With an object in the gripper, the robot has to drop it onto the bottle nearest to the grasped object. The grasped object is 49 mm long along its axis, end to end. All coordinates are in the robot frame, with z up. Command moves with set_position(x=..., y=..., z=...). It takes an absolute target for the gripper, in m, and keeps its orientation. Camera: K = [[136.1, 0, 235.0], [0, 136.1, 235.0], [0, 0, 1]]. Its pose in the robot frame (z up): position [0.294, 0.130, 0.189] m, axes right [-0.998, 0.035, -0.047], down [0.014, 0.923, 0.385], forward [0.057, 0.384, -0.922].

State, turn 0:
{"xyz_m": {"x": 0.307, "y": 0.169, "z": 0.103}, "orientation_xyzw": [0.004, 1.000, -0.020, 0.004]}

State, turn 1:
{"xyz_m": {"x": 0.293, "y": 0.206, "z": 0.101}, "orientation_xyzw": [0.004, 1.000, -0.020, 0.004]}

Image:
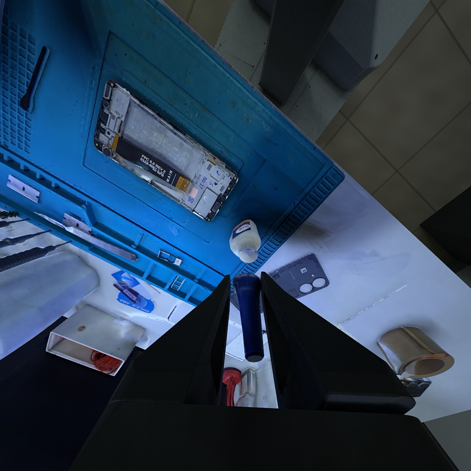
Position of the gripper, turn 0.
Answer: {"x": 0.307, "y": 0.169, "z": 0.103}
